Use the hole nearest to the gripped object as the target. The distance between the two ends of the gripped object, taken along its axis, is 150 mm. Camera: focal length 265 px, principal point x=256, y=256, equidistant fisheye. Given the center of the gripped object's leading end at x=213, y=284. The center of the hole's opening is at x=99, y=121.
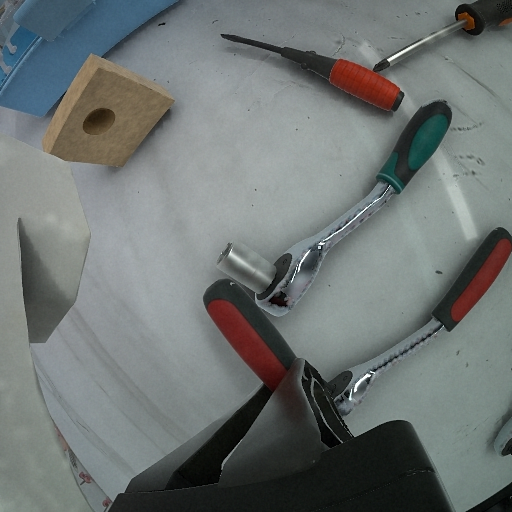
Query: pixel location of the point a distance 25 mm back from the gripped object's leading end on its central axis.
x=248, y=332
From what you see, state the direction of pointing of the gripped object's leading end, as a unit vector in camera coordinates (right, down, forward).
[-0.59, -0.80, 0.08]
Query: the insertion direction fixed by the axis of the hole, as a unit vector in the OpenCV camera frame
[-0.58, -0.81, 0.10]
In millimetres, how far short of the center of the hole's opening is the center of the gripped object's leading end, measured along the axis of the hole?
114 mm
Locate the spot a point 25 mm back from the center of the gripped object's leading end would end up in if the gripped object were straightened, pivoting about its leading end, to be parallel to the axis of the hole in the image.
x=247, y=333
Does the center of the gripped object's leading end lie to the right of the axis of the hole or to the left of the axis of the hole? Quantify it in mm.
7 mm right
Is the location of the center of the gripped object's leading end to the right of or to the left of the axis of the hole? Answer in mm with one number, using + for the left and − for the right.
-7
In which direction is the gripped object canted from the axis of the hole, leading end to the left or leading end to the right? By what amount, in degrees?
1 degree left
